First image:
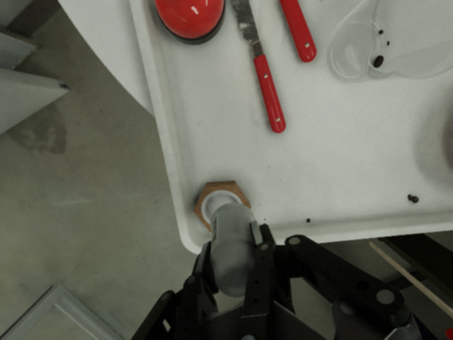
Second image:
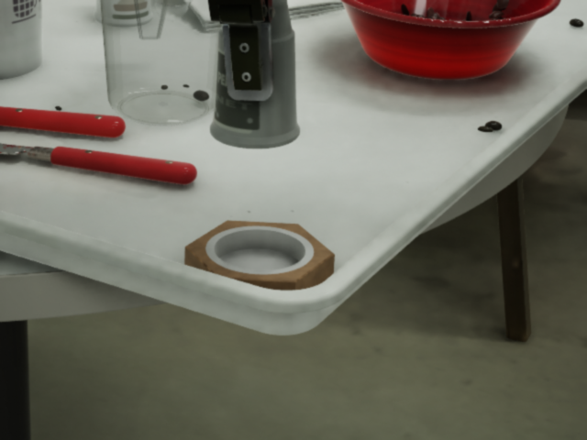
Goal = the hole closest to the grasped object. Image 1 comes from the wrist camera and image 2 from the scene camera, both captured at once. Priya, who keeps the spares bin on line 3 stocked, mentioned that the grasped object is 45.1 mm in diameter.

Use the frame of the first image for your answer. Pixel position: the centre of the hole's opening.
(222, 209)

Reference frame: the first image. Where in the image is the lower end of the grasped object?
(233, 223)

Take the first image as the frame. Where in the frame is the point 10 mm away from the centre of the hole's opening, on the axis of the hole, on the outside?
(221, 213)

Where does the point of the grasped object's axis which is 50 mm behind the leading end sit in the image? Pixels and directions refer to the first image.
(235, 258)

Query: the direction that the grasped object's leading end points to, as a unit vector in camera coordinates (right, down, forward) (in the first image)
[0.00, -0.26, 0.97]

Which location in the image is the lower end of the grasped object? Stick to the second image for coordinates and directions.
(254, 132)

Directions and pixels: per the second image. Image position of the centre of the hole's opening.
(259, 249)

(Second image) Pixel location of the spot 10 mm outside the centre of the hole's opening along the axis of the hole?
(260, 231)

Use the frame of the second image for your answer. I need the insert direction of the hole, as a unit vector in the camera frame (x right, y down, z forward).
[-0.04, 0.90, 0.43]

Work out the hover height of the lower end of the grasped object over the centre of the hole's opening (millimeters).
56 mm

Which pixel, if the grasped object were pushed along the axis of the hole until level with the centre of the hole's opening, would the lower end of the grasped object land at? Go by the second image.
(251, 232)

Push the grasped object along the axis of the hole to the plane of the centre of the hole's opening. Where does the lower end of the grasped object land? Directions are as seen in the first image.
(232, 199)

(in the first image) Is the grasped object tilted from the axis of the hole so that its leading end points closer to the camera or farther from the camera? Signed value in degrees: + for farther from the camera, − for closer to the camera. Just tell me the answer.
1

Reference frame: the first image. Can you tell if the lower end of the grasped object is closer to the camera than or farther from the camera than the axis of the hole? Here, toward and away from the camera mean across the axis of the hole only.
closer

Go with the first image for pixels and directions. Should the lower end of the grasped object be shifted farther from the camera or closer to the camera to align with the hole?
farther

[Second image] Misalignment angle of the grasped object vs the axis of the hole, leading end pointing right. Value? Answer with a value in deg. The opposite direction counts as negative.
1

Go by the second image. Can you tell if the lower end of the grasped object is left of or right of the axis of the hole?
left

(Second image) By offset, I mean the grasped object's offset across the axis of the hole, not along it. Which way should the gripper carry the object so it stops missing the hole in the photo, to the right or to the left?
It should carry it to the right.

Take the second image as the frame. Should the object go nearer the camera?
Yes

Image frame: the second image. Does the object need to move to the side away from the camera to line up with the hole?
No
